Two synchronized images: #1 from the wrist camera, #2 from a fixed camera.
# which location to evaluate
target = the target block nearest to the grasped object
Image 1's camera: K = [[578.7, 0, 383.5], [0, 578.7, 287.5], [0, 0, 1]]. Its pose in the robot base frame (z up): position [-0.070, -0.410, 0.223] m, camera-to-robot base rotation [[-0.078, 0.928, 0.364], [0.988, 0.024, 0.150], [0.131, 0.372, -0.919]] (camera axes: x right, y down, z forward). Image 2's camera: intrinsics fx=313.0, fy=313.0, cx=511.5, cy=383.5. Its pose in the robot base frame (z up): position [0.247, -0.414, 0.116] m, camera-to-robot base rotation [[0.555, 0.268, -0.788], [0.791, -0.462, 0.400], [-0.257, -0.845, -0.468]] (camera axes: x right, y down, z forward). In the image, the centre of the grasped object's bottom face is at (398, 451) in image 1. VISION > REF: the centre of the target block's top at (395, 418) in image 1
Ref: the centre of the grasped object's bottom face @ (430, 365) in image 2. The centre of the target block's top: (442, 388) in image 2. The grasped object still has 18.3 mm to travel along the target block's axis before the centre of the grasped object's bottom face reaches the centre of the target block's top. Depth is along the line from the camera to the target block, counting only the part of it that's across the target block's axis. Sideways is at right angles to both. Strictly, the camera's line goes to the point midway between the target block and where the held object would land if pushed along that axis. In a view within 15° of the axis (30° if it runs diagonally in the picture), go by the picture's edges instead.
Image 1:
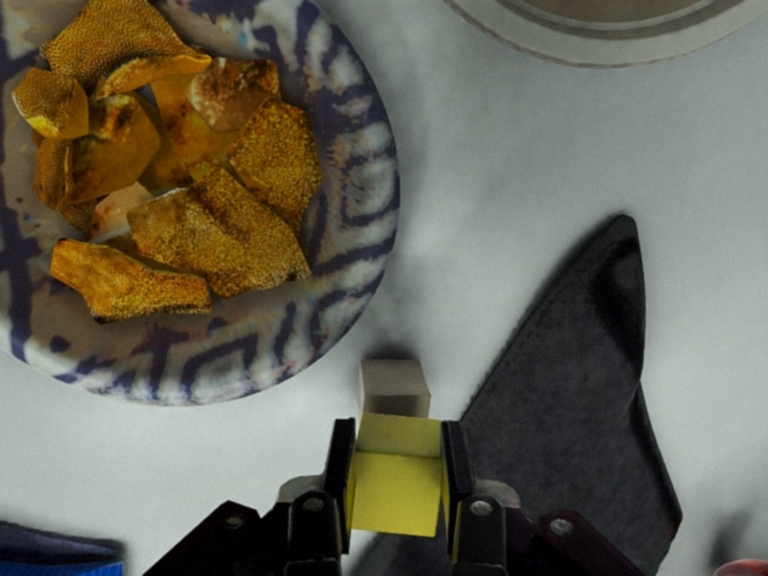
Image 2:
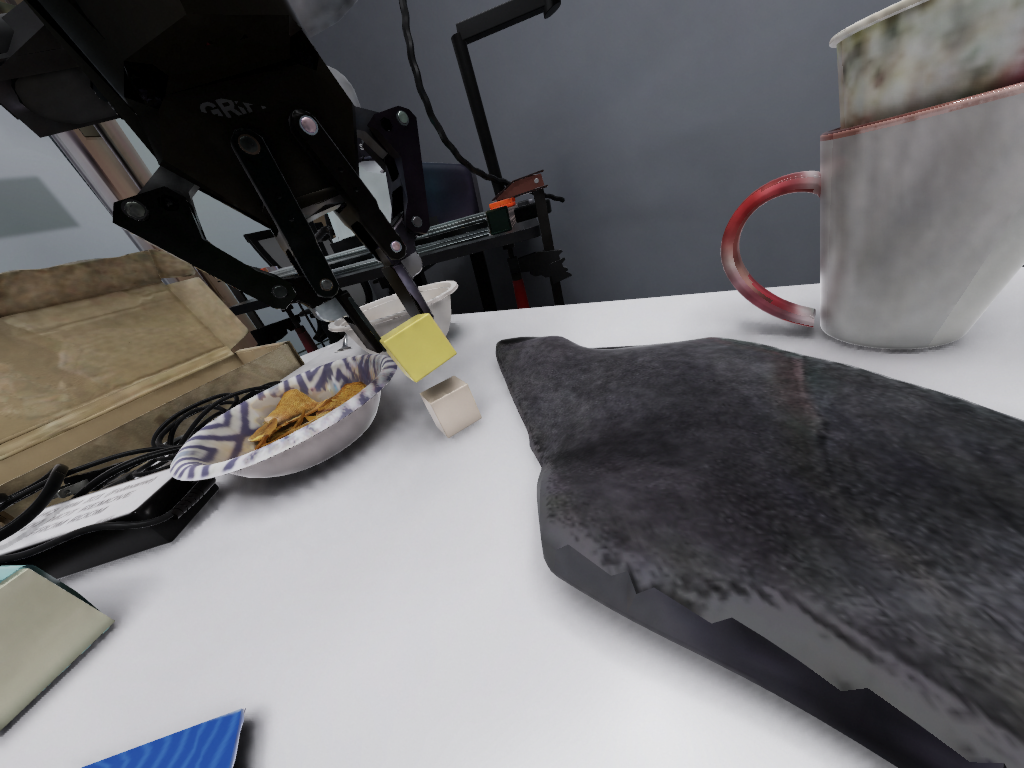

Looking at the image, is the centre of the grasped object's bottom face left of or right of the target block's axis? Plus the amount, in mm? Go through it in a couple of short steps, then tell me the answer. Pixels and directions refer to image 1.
Leading end at (398, 451), target block at (395, 418)
Gap along the axis ≈ 18.3 mm
Pushed straight on, it lands at (391, 422)
Its miss has a component of 5.5 px left
Scale that way ≈ 2.5 px/mm
Offset = 5.5 / 2.5 = 2.2 mm
Answer: Left, 2.2 mm
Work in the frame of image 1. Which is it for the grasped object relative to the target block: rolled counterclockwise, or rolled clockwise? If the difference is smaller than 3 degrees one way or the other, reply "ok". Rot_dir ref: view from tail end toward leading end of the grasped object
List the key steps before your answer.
Across its leading end, its midline runs from (358, 447) to (437, 455)
Matched to the target block, that would run from (358, 448) to (438, 454)
So it's rolled about 1° clockwise
Answer: ok
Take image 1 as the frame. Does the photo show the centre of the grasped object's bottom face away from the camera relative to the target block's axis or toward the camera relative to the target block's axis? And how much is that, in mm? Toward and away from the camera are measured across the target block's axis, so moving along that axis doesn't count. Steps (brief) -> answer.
Image 1: leading end at (398, 451), target block at (395, 418)
Image 2: leading end at (430, 365), target block at (442, 388)
Let g be the gap along the axis, d the offset away from image 1's camera, and s the offset to the right in image 1
s ≈ -2.2 mm
In image 1 it looks 11.7 mm out along the axis: 0.58 g + 0.81 d + 0.01 s = 11.7
In image 2 it looks 15.7 mm out along the axis: 0.91 g - 0.36 d + 0.21 s = 15.7
Solving: g = 18.3 mm, d = 1.4 mm
Answer: Away, 1.4 mm
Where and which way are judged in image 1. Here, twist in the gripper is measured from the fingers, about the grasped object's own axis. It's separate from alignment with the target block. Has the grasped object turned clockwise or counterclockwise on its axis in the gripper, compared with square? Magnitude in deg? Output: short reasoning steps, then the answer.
Across its leading end, its midline runs from (358, 447) to (437, 455)
Square in the fingers, that would run from (358, 451) to (438, 451)
So it's rolled about 6° clockwise
Answer: Clockwise, 6 degrees
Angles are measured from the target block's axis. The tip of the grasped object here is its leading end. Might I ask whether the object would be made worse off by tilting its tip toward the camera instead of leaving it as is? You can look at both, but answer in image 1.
No
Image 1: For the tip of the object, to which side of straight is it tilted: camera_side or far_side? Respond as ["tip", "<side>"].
["tip", "far_side"]
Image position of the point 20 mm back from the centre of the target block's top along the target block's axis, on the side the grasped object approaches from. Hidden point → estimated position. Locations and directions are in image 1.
(404, 449)
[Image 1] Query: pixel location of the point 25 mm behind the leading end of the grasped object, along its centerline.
(398, 489)
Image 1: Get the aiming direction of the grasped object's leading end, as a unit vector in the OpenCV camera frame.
[0.02, -0.23, 0.97]
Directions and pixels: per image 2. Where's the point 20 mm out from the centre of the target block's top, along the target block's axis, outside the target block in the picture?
(431, 361)
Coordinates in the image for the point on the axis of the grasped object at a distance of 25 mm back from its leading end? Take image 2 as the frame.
(406, 330)
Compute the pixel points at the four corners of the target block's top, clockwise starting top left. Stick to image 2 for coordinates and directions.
(418, 393), (454, 374), (468, 383), (430, 403)
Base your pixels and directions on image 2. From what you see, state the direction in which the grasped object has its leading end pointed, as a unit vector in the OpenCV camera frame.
[0.46, 0.79, 0.41]
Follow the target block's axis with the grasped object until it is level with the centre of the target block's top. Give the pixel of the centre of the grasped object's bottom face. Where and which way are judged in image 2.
(441, 390)
